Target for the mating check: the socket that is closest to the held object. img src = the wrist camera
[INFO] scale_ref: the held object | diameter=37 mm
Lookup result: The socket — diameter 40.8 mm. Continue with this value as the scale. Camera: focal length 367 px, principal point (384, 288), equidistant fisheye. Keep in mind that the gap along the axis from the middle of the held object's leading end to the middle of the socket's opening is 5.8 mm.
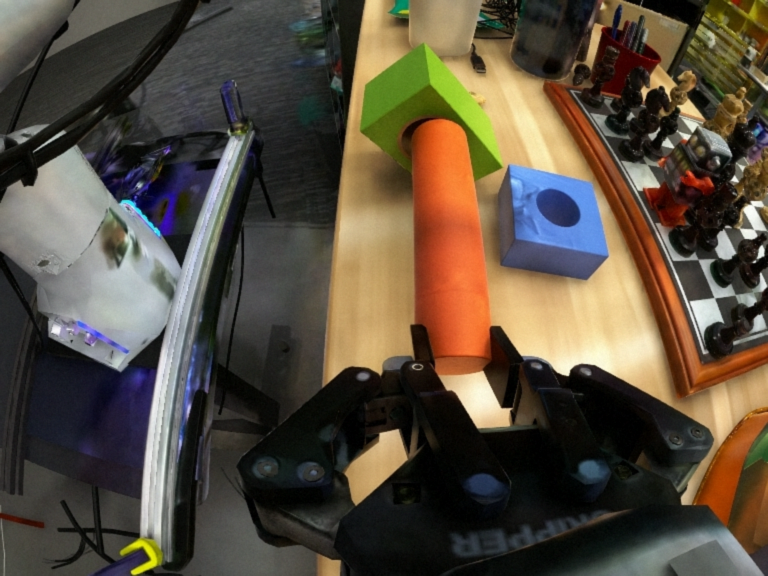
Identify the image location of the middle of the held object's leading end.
(439, 140)
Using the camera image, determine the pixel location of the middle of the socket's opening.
(430, 141)
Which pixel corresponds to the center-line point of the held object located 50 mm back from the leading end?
(444, 195)
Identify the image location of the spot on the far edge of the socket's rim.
(433, 162)
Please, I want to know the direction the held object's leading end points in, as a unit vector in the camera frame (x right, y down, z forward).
[0.03, -0.90, 0.44]
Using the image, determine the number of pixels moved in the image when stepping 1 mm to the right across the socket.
1.5
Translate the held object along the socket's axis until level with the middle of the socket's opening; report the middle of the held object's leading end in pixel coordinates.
(438, 134)
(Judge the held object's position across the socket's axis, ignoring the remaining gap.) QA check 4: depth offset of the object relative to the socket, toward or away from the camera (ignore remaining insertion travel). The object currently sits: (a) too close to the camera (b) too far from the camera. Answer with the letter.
a
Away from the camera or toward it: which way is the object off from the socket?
toward
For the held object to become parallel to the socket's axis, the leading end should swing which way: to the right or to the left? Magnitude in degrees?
left, 0.7 degrees
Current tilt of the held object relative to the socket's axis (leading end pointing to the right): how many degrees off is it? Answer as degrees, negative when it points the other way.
0.7
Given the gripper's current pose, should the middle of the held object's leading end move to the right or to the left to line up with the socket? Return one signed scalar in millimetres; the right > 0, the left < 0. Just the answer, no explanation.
-6
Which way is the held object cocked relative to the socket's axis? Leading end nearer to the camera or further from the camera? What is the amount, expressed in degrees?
nearer, 1.3 degrees
